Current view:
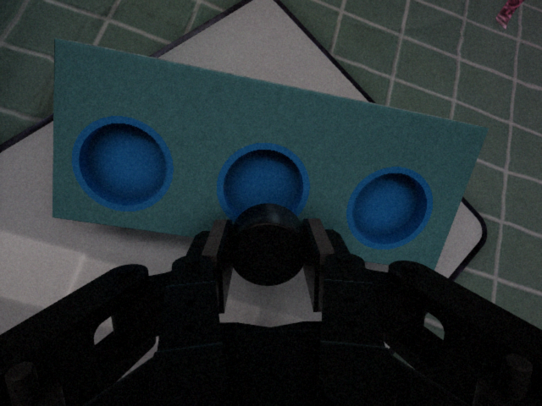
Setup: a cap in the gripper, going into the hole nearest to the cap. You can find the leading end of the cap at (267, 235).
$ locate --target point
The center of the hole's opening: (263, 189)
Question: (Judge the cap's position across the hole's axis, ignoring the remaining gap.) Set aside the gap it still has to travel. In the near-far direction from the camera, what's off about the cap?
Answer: It's too far from the camera.
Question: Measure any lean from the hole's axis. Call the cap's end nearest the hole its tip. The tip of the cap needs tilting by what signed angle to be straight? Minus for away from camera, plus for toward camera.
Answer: -4.3°
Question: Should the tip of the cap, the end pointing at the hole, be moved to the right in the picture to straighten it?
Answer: No
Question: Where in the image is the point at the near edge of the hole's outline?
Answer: (256, 150)
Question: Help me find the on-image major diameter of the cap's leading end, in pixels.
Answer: 72 px
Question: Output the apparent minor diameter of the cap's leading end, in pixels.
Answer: 62 px
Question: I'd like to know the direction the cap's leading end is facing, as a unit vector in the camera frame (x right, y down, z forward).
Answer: [-0.03, -0.42, 0.91]
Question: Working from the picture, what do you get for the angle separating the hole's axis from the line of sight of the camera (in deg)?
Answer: 18.1 deg
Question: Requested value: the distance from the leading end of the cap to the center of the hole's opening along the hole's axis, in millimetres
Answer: 4 mm
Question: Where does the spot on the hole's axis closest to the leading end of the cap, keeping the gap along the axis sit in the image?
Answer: (264, 192)
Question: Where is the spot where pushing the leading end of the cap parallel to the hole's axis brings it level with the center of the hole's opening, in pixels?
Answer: (266, 231)
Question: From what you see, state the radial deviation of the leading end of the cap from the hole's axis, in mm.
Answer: 20 mm
